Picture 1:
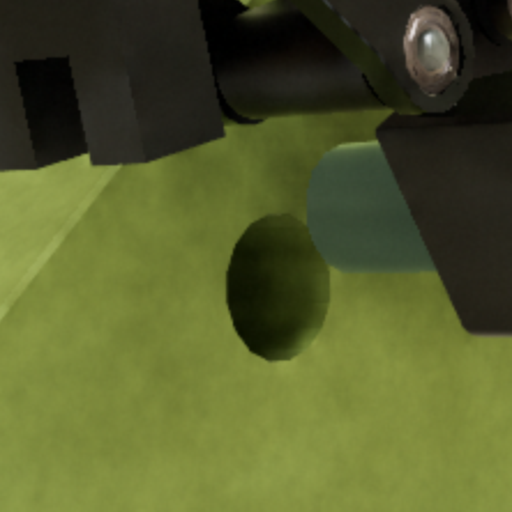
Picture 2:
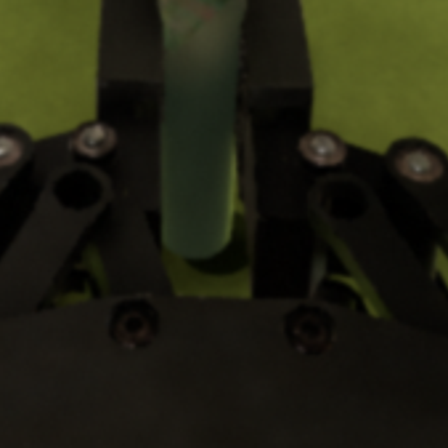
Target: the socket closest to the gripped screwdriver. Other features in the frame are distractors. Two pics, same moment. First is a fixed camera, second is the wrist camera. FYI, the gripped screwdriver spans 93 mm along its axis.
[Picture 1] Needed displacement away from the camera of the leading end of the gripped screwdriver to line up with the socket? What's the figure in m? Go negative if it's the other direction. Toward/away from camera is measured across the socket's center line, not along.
-0.0004
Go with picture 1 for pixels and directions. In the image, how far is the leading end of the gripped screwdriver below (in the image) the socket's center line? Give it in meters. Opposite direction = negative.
-0.0059
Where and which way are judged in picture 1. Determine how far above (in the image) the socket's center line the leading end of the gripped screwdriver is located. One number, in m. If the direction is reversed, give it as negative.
0.0059
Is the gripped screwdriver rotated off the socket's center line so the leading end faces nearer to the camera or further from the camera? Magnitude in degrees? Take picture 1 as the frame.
0 degrees
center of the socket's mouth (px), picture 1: (279, 287)
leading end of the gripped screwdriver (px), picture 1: (340, 208)
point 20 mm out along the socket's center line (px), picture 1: (476, 284)
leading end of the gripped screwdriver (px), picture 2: (193, 233)
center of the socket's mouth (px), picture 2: (216, 239)
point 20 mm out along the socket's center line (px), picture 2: (221, 127)
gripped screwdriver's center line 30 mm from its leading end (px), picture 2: (200, 54)
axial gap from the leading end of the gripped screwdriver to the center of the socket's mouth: 0.0064 m
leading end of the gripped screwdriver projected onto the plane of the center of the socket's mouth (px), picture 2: (192, 268)
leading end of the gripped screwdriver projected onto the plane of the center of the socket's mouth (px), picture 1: (280, 211)
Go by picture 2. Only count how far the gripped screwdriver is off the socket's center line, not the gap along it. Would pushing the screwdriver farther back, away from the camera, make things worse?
No
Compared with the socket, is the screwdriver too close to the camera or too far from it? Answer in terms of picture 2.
Too close
